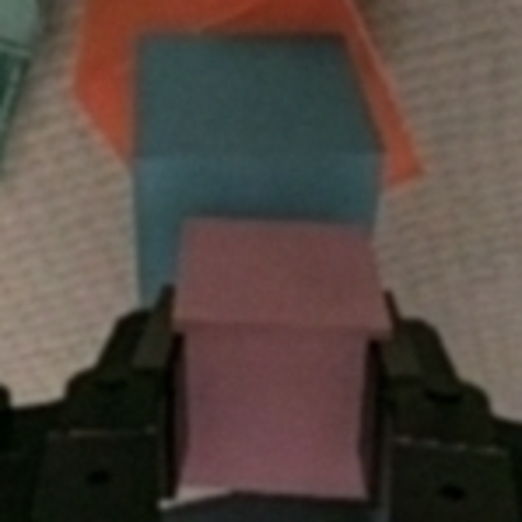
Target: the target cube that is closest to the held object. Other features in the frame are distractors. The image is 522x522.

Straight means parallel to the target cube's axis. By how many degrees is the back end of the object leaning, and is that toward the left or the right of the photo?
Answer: 5°, toward the left.
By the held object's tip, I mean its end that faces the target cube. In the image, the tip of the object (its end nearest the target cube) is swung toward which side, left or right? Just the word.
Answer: right
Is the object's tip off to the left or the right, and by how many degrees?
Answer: The right, 5°
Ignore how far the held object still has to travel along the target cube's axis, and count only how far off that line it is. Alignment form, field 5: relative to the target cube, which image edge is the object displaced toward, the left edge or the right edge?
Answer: Right edge
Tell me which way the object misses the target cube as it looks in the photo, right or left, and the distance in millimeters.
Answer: Right, 2.6 millimeters
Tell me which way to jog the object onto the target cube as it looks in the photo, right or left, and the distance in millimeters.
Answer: Left, 2.6 millimeters
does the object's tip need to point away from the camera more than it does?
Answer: no
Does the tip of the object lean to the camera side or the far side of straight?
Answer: It leans to the far side, by 15°.
